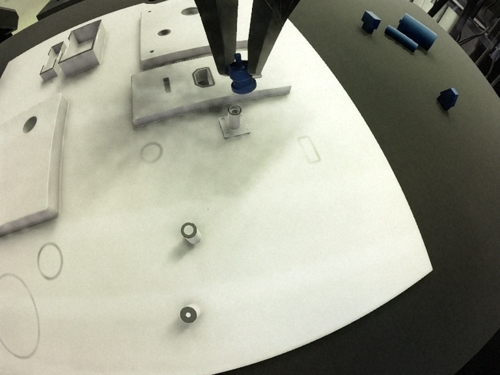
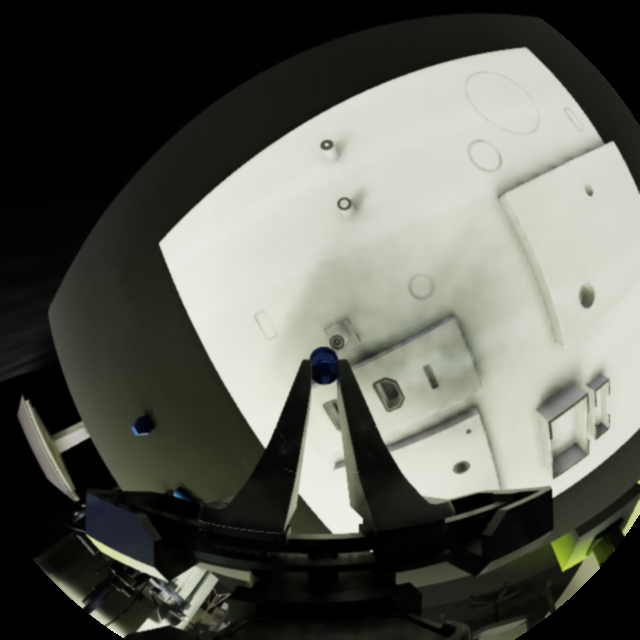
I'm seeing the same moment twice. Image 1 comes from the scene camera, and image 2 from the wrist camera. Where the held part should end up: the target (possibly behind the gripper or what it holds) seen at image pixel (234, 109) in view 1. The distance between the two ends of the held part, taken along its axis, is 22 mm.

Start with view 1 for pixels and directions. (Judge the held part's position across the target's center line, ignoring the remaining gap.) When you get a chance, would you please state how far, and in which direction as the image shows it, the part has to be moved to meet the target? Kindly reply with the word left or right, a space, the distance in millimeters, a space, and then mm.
left 5 mm
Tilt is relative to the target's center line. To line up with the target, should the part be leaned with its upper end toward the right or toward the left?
Its upper end should be leaned toward the right.
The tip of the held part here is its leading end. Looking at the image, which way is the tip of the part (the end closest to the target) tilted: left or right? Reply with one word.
right
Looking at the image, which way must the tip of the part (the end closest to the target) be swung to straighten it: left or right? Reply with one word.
left
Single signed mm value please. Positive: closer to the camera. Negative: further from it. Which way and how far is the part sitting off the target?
-4
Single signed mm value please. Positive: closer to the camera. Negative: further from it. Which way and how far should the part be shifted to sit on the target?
4
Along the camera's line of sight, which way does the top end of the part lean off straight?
Away from the camera
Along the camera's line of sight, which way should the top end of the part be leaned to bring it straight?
Toward the camera
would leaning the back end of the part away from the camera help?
no
